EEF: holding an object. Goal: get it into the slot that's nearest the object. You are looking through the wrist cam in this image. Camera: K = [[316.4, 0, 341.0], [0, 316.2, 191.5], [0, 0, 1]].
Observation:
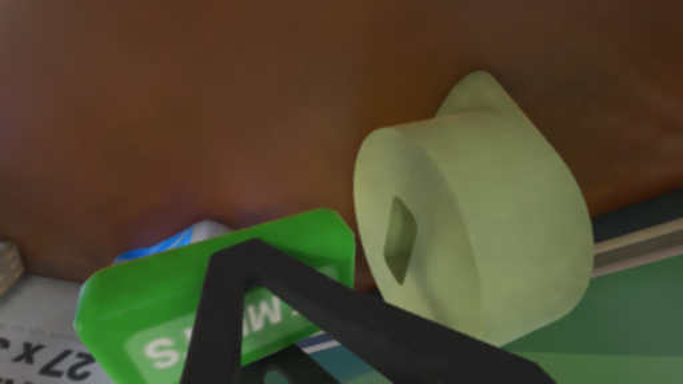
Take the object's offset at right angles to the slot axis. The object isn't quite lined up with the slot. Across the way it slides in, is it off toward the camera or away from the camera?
toward
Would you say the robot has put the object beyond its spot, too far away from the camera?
No
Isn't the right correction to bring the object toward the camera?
No
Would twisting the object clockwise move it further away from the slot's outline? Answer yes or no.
No
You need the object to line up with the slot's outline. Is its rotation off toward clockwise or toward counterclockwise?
It's off toward counterclockwise.
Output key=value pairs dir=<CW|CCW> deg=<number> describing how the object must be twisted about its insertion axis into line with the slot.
dir=CW deg=7
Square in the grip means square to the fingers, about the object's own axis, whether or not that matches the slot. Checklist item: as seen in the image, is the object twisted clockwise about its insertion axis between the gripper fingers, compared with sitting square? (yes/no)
No
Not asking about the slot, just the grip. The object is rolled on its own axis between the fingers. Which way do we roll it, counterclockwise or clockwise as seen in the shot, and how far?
Clockwise, 7°
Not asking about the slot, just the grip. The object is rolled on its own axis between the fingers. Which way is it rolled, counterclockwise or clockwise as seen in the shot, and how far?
Counterclockwise, 7°
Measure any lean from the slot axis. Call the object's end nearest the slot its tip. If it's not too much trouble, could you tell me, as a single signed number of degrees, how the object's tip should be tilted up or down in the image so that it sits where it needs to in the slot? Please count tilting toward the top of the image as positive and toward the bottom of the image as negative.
-2°
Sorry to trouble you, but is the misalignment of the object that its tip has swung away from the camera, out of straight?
Yes
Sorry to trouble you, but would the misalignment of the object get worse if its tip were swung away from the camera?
Yes
